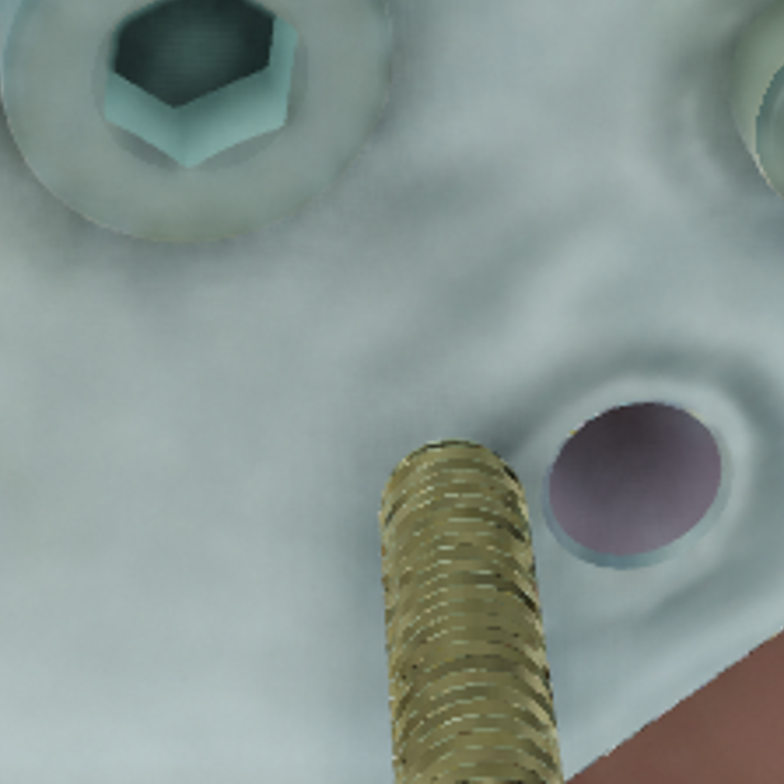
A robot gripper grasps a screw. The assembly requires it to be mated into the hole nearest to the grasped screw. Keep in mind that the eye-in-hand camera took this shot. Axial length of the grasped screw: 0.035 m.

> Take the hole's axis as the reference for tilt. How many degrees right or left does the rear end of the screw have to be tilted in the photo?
6° right.

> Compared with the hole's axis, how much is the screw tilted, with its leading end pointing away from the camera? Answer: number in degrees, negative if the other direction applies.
7

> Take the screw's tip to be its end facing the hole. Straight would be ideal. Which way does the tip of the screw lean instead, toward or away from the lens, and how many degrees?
Away from the lens, 7°

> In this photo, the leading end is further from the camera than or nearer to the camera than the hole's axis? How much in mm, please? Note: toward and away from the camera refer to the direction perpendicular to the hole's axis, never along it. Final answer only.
nearer, 9 mm

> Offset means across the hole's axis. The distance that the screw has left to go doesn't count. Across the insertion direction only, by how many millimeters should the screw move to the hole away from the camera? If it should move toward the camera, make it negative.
+9 mm

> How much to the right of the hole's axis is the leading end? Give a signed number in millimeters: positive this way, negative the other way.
-6
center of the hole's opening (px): (637, 485)
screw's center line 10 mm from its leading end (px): (466, 648)
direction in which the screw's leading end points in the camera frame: [-0.07, -0.28, 0.96]
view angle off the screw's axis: 29°
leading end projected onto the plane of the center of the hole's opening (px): (406, 344)
